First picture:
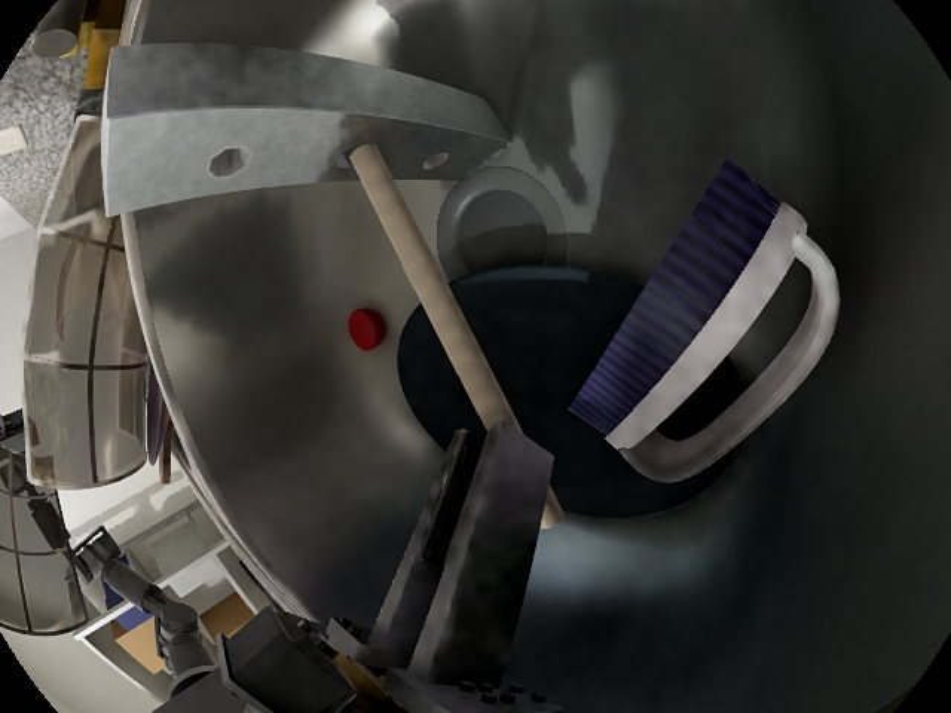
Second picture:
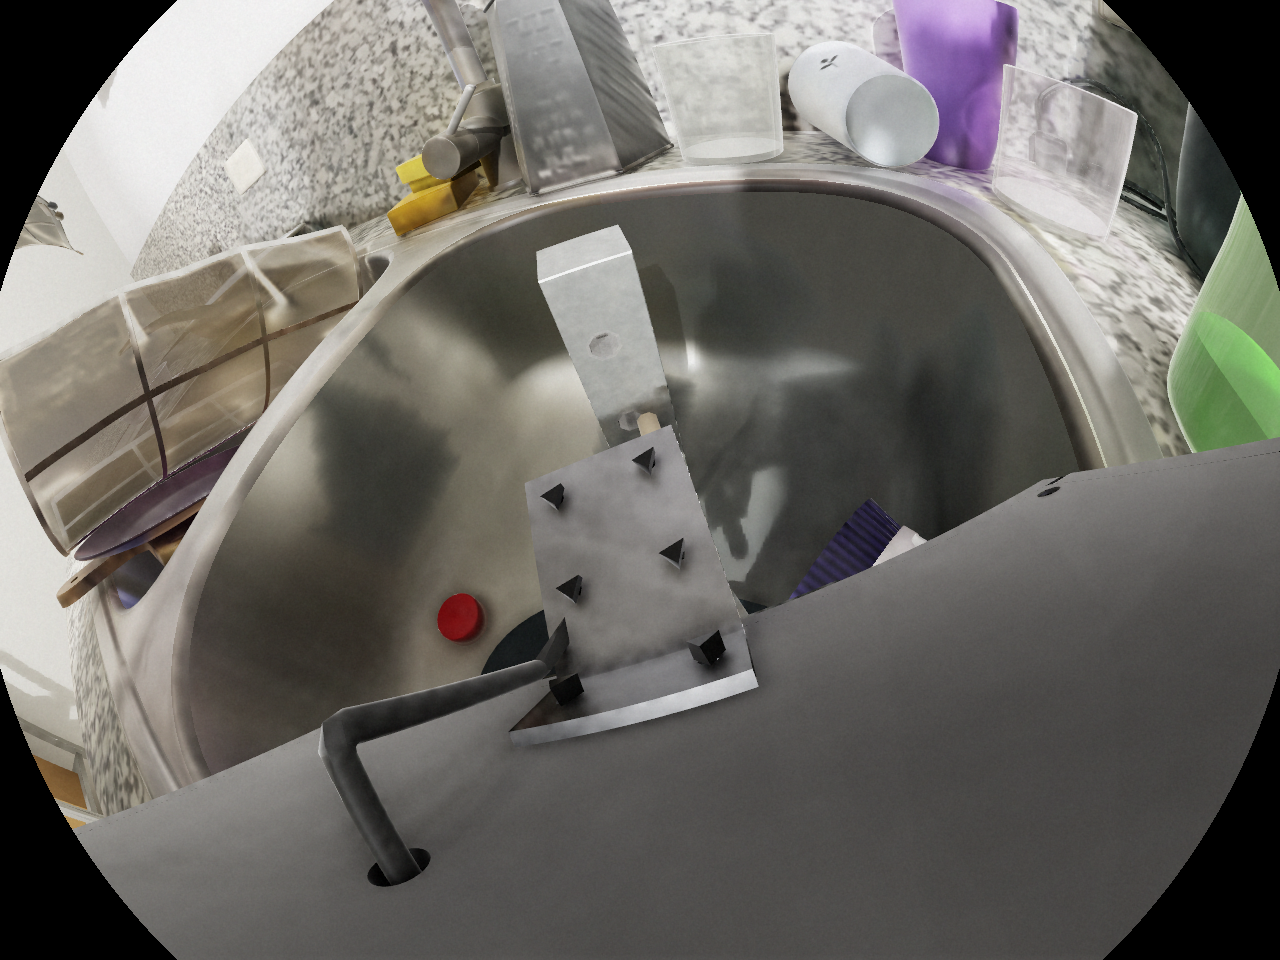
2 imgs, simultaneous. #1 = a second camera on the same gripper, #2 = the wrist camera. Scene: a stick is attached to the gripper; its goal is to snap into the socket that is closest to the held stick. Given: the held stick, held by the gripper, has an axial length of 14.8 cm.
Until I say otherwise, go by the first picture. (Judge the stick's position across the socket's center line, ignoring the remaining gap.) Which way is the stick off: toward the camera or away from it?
Toward the camera, 7.0 mm.

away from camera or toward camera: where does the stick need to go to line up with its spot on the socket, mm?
away from camera, 7.0 mm
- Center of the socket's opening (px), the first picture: (352, 157)
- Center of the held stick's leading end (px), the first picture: (363, 153)
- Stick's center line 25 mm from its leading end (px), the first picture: (390, 207)
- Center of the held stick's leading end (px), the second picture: (647, 420)
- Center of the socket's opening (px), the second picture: (631, 421)
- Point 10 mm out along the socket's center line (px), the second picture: (634, 434)
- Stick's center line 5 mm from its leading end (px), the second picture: (649, 427)
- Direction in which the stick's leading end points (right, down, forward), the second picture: [-0.20, -0.75, 0.63]
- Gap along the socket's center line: 5.2 mm
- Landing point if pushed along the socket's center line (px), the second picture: (645, 413)
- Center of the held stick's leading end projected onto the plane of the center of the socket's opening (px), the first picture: (358, 143)
